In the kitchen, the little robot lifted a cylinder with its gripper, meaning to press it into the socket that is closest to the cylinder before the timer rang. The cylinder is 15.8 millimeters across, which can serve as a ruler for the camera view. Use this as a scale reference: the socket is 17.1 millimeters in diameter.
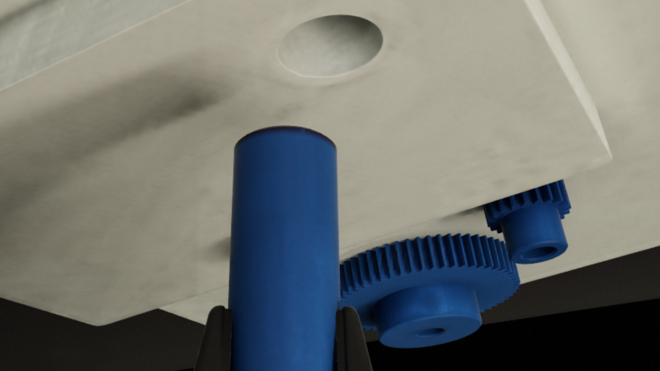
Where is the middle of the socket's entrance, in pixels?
(330, 48)

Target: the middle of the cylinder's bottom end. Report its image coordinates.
(285, 149)

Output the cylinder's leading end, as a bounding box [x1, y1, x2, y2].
[234, 123, 336, 172]

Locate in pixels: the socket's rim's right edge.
(382, 40)

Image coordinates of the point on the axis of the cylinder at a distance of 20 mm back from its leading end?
(284, 272)

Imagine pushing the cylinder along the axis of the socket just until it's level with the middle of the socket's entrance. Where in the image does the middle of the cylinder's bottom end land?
(273, 53)

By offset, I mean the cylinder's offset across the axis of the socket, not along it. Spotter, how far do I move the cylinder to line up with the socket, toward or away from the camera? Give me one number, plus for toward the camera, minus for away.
-1 mm

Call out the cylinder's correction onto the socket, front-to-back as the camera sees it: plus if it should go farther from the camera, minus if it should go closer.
+1 mm

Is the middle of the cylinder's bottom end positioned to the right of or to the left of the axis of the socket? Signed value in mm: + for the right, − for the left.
-9

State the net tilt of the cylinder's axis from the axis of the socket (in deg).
7 degrees
